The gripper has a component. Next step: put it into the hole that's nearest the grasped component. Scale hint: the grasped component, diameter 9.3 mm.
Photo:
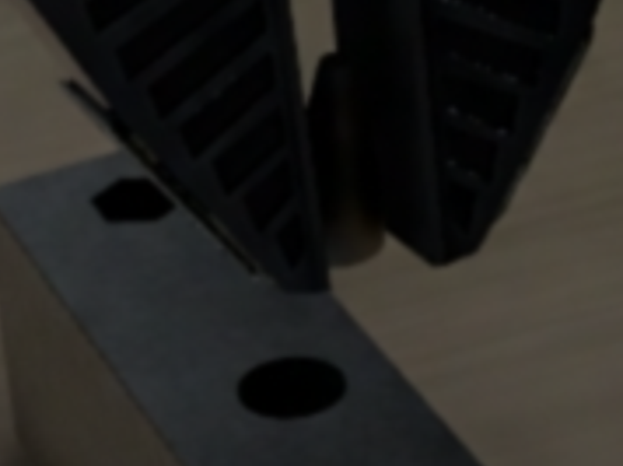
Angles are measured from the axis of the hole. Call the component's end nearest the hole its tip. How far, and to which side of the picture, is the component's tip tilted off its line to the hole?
2° to the left

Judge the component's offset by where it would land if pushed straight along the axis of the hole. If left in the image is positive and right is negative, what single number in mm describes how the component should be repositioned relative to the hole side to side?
+5.4 mm

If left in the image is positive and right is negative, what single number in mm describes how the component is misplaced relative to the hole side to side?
-5.4 mm

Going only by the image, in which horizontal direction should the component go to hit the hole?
Leftward

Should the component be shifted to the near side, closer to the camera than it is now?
Yes

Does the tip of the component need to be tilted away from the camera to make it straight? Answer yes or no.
no

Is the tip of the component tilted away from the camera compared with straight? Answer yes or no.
yes
